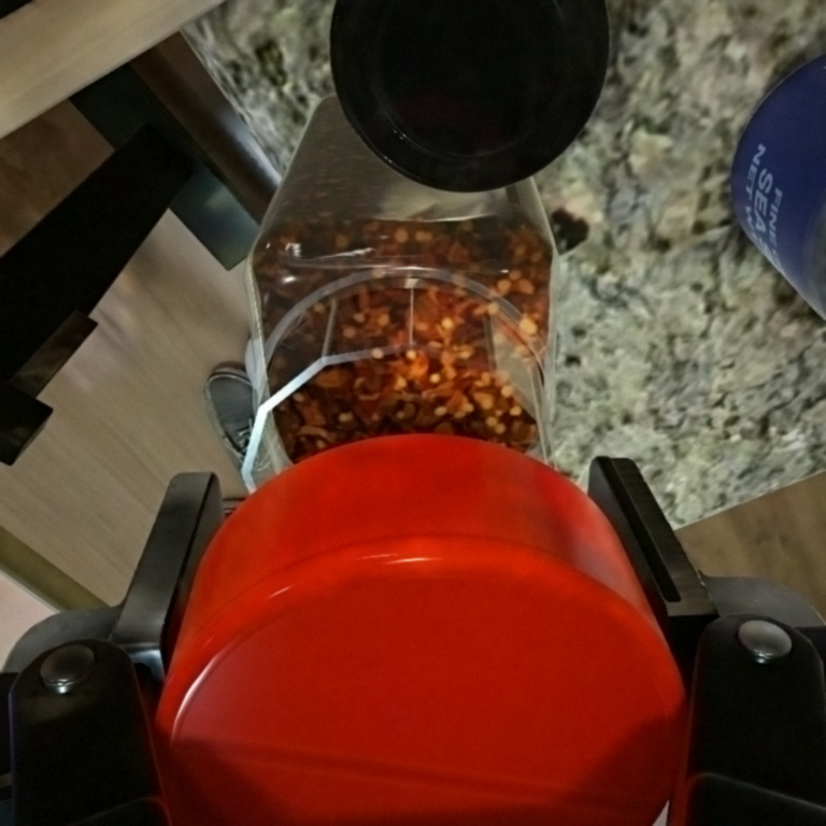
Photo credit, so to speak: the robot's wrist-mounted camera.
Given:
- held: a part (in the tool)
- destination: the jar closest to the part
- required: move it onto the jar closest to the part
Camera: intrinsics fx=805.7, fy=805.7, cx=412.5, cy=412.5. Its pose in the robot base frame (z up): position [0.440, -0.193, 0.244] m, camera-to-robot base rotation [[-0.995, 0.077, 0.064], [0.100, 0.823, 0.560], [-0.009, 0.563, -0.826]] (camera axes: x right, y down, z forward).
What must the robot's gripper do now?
Tilt the part's tail end 3.2 degrees to the left and 8.3 degrees away from the viewer, pivoting on its leading end. Move the part 2 mm to the left. Then guide it straight on.

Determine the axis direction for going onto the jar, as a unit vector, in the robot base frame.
[0.00, 0.00, -1.00]

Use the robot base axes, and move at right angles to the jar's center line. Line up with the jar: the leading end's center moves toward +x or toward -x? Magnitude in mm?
+x, 2 mm

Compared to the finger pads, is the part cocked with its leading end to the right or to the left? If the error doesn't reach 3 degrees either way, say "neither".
neither

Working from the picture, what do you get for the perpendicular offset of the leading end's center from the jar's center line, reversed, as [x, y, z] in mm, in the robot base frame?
[2.3, 0.0, 0.0]
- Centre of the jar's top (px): [401, 481]
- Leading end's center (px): [413, 629]
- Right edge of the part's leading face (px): [632, 625]
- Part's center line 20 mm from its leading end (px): [423, 758]
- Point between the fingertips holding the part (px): [409, 501]
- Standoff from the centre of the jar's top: 30 mm
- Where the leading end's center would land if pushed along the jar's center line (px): [415, 480]
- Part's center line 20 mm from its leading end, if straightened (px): [412, 775]
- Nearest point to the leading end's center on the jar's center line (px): [395, 630]
